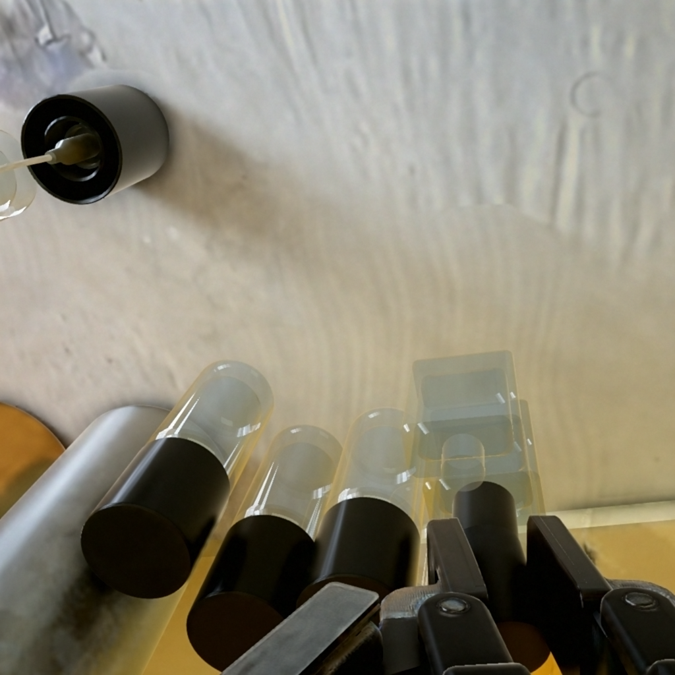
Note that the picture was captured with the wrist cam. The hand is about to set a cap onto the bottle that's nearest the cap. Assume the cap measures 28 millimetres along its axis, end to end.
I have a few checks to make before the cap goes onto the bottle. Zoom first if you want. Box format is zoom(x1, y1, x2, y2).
zoom(340, 395, 620, 675)
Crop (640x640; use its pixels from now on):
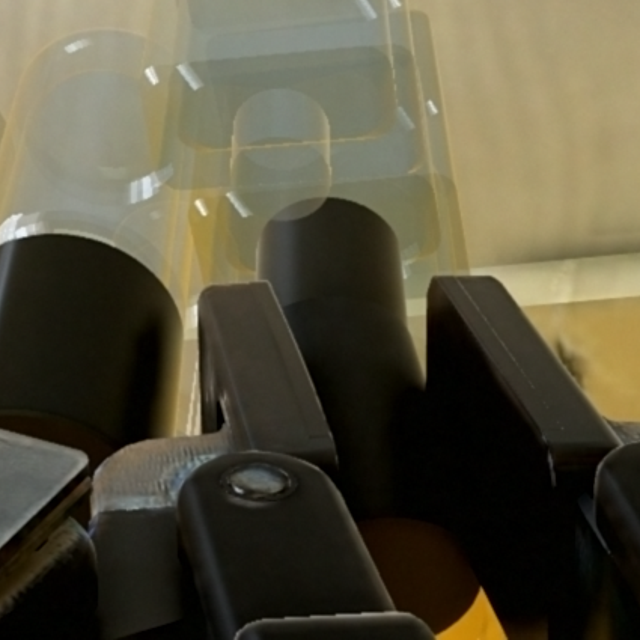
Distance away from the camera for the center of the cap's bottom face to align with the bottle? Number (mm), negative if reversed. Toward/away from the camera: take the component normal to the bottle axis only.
-0.7
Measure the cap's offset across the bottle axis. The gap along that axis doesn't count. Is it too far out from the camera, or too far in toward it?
Too far out from the camera, 0.7 mm.
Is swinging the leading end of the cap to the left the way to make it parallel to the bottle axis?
No
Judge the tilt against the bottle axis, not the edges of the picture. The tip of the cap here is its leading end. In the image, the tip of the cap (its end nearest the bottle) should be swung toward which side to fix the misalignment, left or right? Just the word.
right
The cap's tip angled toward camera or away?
toward
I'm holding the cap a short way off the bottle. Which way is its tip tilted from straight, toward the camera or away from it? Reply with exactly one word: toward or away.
toward
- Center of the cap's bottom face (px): (324, 363)
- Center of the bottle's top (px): (280, 179)
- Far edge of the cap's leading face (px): (322, 427)
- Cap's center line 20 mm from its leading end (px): (363, 520)
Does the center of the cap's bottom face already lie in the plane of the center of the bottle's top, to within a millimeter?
No
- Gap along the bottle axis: 33.4 mm
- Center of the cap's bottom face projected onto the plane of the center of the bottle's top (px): (320, 185)
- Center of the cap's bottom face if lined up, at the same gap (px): (277, 355)
